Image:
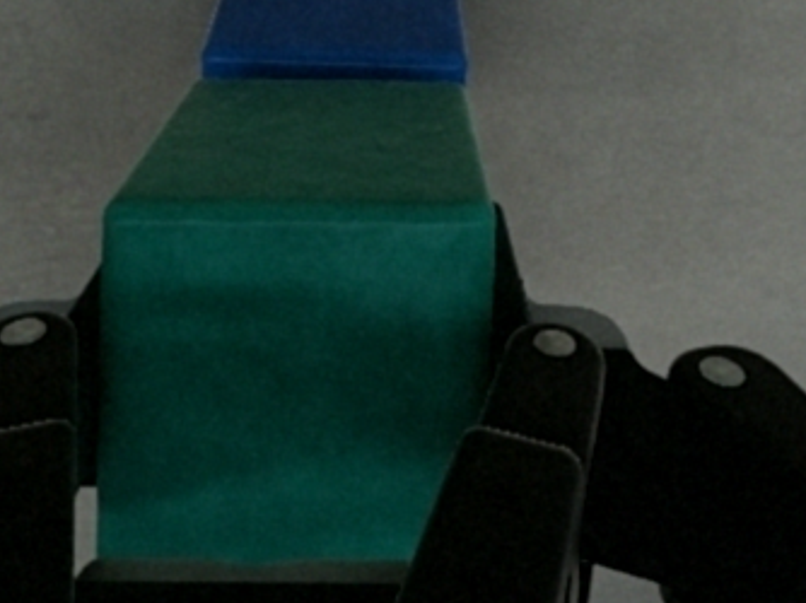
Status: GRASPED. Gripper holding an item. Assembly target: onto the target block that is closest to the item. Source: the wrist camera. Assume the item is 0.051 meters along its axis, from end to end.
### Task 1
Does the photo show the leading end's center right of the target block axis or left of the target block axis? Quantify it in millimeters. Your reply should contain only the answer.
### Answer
Left, 0.2 mm
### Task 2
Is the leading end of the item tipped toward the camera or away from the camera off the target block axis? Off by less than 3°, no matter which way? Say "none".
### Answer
Away
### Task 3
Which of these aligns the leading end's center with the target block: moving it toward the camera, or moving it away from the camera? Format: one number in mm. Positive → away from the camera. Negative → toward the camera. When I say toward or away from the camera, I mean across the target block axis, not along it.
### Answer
-0.1
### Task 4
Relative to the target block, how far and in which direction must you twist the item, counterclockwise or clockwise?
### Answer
Twist it 2° clockwise.
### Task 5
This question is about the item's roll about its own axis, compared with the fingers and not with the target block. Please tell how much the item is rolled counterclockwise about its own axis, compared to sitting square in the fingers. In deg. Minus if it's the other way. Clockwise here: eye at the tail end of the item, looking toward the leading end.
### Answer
1
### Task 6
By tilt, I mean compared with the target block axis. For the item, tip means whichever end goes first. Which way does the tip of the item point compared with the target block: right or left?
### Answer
Right
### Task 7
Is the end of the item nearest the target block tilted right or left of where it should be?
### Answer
right
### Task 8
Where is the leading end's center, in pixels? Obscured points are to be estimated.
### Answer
(326, 211)
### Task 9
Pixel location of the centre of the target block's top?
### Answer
(331, 161)
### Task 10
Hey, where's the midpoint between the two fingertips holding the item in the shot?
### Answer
(322, 250)
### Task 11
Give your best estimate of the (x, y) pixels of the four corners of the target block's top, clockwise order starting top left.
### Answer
(199, 54), (468, 62), (448, 256), (204, 253)
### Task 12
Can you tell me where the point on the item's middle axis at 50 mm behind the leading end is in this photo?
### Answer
(295, 400)
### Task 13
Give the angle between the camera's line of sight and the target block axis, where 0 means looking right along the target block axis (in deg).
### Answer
42°
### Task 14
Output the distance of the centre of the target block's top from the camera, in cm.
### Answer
18.5 cm
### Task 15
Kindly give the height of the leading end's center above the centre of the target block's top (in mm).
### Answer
12.4 mm
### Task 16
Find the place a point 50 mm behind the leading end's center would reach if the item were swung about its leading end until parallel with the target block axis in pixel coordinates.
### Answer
(301, 512)
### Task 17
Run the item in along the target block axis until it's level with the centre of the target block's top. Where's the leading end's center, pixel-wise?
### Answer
(330, 162)
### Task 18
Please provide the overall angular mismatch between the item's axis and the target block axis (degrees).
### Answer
20°
